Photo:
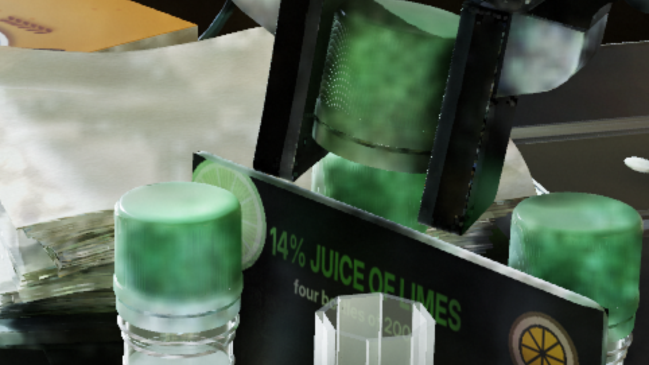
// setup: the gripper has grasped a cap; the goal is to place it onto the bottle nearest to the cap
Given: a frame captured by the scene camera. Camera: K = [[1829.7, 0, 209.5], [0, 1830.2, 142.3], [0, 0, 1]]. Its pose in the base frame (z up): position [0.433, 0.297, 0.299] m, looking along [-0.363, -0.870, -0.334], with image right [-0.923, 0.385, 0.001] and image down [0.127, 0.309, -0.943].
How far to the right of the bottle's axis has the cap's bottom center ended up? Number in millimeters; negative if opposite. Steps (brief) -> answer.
Bottom at [384, 147], bottle at [374, 316]
Gap along the axis ≈ 31.3 mm
Pushed straight on, it lands at [378, 316]
Its miss has a component of 3.2 px to the right
Scale that way ≈ 5.78 px/mm
Offset = 3.2 / 5.78 = 0.6 mm
=> 0.6
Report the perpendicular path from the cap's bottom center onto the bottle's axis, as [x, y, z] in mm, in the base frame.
[0.4, -0.4, 0.0]
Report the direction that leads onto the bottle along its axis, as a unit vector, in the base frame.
[0.00, 0.00, -1.00]
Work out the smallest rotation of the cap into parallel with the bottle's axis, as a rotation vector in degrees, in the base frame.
[3, 9, 0]
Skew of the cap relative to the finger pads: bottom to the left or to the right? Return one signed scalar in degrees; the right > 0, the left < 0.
0
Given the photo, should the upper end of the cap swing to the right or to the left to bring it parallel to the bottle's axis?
Left
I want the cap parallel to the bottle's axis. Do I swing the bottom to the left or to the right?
Right
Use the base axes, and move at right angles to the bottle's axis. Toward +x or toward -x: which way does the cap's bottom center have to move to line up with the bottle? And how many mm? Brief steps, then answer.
Move to the right ≈ -0.6 mm, along [-0.88, 0.48, 0.00]
Move further from the camera ≈ 0.1 mm, along [-0.48, -0.88, 0.00]
x: -0.6 × -0.88 + 0.1 × -0.48 = 0.5 mm
=> +x, 0.5 mm
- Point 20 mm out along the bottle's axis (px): [378, 209]
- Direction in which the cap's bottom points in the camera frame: [-0.16, 0.94, 0.31]
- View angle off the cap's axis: 73°
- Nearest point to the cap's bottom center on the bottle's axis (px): [380, 146]
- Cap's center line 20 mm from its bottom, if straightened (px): [388, 32]
